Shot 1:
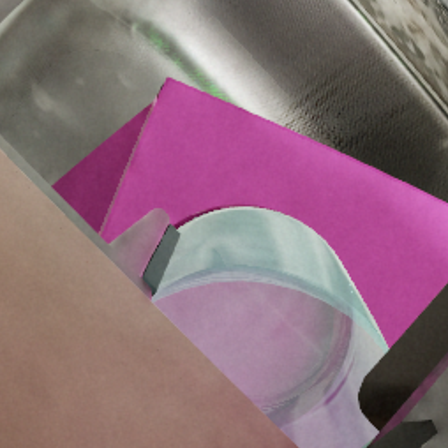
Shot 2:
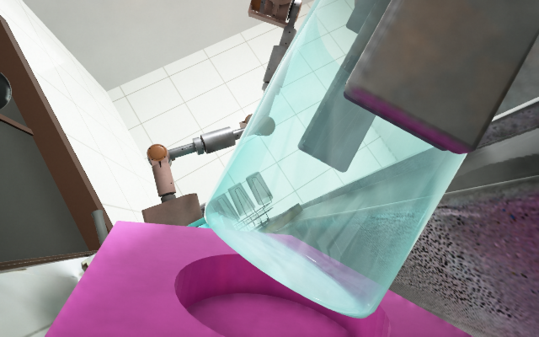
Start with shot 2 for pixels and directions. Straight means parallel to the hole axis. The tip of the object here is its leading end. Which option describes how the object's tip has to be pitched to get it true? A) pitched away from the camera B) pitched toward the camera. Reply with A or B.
A
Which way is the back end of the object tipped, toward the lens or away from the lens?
Away from the lens
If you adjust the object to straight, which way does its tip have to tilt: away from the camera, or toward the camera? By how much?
Away from the camera, 4.8 degrees
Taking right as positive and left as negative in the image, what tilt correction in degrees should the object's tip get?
19.4°
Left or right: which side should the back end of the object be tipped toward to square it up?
Left
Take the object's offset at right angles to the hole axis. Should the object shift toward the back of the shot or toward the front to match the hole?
Toward the back
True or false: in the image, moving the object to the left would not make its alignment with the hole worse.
False
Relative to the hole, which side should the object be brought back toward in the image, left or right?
Right
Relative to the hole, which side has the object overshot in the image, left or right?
Left
